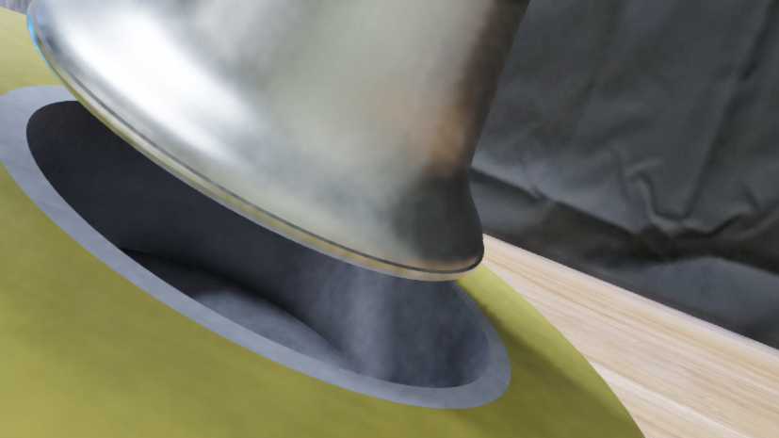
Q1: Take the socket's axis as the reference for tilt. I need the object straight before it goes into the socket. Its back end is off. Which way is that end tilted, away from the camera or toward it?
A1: Toward the camera.
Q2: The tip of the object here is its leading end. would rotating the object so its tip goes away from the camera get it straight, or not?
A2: no
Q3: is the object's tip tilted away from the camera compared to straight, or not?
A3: yes
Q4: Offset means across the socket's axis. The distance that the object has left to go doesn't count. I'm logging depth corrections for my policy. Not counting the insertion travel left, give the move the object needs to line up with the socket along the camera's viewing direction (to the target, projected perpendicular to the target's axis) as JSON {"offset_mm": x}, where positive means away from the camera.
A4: {"offset_mm": -2.6}
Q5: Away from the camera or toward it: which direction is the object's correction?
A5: Toward the camera.
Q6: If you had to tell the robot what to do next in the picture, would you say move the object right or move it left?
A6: I'd say move it right.
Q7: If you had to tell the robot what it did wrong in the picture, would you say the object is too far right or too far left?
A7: I'd say it's too far left.
